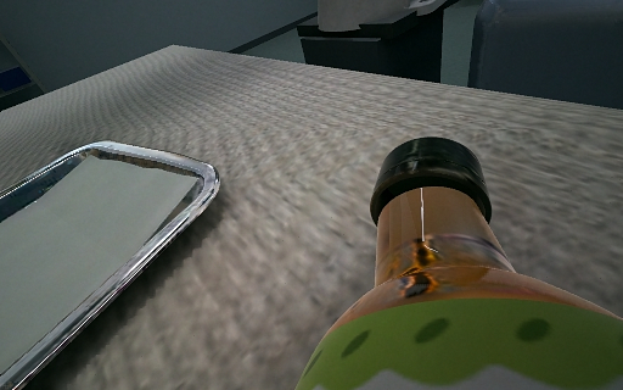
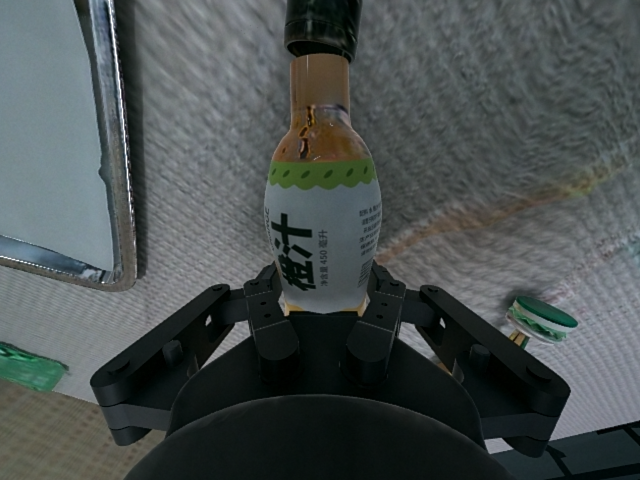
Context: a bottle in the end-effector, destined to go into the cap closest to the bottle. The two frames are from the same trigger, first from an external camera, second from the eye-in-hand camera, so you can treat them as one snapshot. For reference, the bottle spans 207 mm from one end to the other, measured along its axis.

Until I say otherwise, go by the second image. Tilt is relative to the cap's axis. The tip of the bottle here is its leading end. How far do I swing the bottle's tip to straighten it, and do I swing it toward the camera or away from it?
2°, toward the camera
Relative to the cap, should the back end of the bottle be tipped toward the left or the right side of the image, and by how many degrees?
Toward the left side, 10 degrees
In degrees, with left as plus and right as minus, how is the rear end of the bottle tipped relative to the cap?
-10°
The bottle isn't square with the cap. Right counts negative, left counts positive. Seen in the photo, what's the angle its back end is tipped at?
-10°
